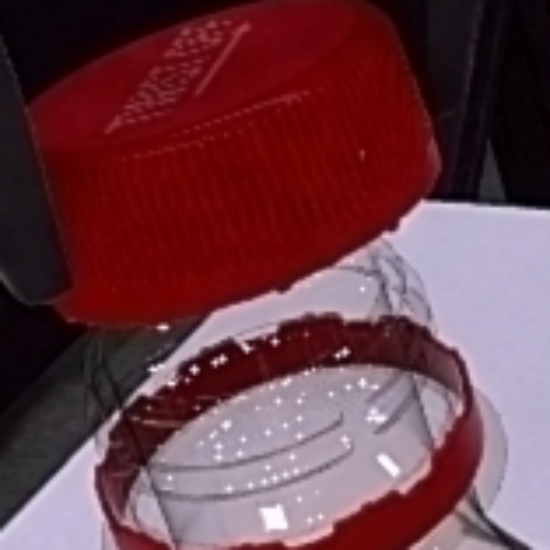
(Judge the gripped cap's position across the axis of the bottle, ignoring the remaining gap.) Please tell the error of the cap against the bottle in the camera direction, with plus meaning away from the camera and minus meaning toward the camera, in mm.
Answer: -1.7 mm
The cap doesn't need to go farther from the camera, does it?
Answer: Yes, it does.
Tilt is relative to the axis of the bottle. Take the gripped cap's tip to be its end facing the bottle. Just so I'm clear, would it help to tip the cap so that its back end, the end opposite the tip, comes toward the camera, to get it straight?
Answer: Yes
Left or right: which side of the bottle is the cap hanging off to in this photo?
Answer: right
